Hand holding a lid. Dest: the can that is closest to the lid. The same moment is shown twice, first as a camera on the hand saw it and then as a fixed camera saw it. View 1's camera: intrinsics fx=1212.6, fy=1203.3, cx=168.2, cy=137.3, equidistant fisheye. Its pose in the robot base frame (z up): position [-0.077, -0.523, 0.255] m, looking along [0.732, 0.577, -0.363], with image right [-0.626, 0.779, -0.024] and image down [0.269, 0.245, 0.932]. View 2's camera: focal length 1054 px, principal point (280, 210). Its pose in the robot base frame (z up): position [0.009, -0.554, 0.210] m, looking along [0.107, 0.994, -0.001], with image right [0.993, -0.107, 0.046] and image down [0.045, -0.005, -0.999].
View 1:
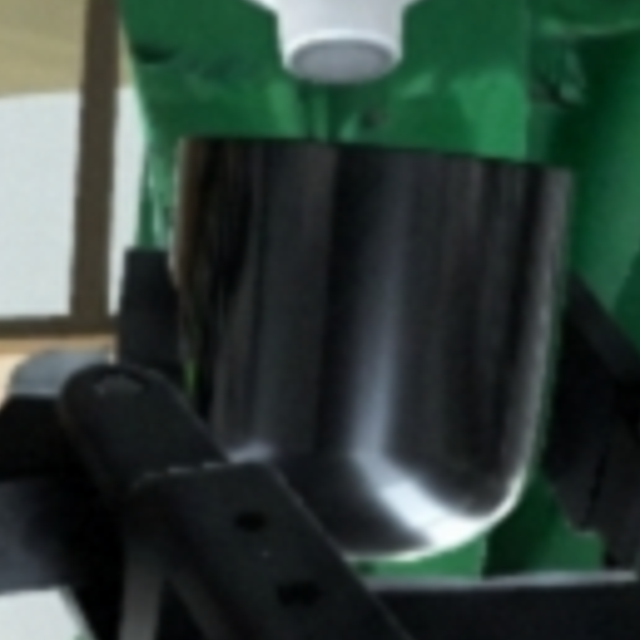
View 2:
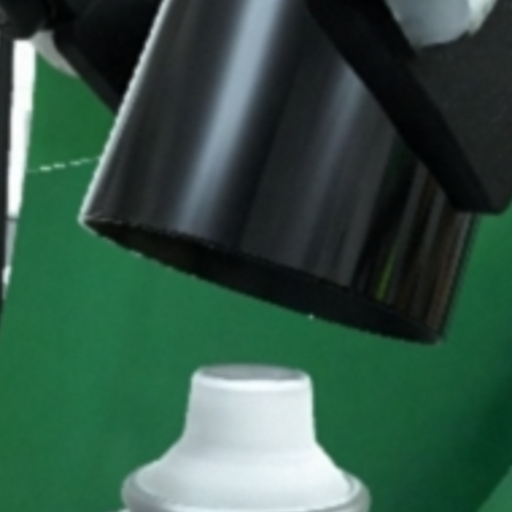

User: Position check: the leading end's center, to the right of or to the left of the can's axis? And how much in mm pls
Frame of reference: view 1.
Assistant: 4.4 mm right

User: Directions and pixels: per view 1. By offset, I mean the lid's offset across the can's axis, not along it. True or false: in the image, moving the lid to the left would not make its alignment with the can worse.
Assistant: True

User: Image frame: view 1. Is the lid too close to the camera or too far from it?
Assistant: Too far

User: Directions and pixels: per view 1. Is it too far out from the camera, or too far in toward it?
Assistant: Too far out from the camera, 6.9 mm.

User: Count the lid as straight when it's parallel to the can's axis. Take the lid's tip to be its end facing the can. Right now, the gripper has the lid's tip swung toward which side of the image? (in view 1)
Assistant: Right

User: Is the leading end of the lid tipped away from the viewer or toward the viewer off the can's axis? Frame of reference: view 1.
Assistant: Toward

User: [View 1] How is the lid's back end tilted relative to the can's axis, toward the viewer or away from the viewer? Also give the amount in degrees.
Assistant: 17° away
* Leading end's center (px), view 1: (378, 157)
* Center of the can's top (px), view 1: (341, 63)
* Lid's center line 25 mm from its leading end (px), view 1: (359, 342)
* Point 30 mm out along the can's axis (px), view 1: (347, 283)
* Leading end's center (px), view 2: (260, 284)
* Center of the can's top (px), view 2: (252, 371)
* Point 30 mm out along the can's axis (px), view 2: (262, 144)
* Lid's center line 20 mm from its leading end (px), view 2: (305, 152)
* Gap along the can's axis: 10.9 mm
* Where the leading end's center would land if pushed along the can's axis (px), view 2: (257, 362)
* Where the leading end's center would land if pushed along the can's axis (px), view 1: (375, 82)

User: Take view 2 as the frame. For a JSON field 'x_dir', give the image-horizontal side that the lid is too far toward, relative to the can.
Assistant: right

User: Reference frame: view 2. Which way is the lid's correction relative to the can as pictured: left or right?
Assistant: Left
